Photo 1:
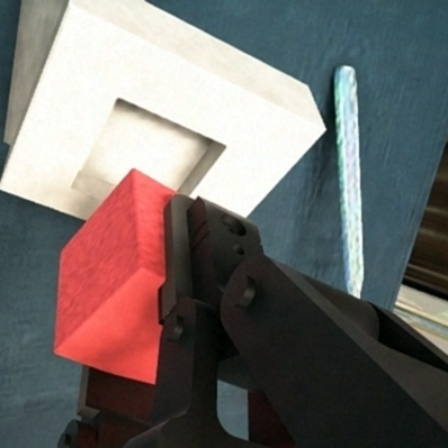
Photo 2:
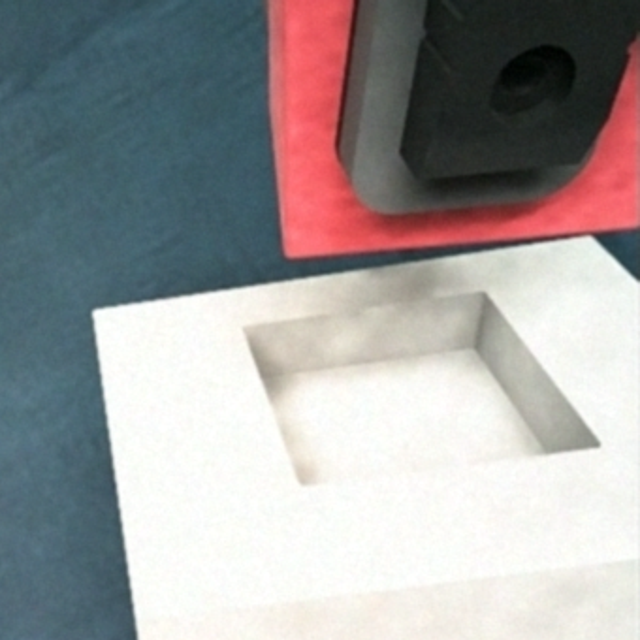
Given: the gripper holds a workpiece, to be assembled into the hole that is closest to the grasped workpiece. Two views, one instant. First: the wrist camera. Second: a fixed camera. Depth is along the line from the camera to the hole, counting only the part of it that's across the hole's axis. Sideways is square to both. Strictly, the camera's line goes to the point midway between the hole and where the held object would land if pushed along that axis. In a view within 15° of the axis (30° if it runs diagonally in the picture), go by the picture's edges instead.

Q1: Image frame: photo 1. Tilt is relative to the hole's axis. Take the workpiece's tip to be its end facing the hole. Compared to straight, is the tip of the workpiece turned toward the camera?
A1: No
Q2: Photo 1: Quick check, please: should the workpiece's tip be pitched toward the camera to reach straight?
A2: Yes
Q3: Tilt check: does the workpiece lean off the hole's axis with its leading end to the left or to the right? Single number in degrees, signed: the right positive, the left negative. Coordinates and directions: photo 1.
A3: -3.6
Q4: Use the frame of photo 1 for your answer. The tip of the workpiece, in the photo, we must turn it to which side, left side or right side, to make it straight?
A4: right
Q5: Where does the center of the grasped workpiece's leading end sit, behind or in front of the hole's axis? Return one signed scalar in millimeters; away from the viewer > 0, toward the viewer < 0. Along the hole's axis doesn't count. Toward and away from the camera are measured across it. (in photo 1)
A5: 0
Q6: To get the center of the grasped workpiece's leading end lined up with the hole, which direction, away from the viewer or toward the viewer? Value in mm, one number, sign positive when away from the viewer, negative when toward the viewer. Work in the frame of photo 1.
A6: 0
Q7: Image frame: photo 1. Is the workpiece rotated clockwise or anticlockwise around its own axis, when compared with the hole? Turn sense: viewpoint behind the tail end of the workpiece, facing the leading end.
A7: clockwise
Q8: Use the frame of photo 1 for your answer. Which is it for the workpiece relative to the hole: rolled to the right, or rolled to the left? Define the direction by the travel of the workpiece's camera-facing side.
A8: right
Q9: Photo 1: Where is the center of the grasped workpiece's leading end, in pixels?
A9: (146, 238)
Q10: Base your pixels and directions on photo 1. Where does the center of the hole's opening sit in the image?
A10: (145, 168)
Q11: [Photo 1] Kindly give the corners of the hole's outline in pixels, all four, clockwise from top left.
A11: (117, 96), (227, 146), (167, 224), (69, 188)
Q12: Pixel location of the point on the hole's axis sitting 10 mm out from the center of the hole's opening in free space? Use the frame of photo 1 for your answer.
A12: (145, 188)
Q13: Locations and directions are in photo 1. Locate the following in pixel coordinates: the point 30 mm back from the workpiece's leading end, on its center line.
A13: (154, 323)
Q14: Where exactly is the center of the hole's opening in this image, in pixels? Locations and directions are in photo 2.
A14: (401, 379)
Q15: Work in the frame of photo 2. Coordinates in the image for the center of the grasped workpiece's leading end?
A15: (428, 163)
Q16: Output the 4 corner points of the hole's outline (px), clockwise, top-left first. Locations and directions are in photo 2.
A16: (241, 326), (484, 290), (603, 447), (299, 487)
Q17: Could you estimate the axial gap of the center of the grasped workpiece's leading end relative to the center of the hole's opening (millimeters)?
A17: 32 mm
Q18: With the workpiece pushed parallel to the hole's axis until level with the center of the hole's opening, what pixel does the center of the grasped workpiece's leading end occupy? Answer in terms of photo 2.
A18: (402, 380)
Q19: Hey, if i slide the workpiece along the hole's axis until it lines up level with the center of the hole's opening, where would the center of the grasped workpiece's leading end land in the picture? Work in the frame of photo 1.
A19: (145, 167)
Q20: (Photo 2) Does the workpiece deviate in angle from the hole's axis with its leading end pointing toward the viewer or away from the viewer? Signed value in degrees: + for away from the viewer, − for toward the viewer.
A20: 4.4
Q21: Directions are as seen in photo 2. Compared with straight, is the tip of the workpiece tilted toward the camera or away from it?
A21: The tip is tilted 4.4° away from the camera.
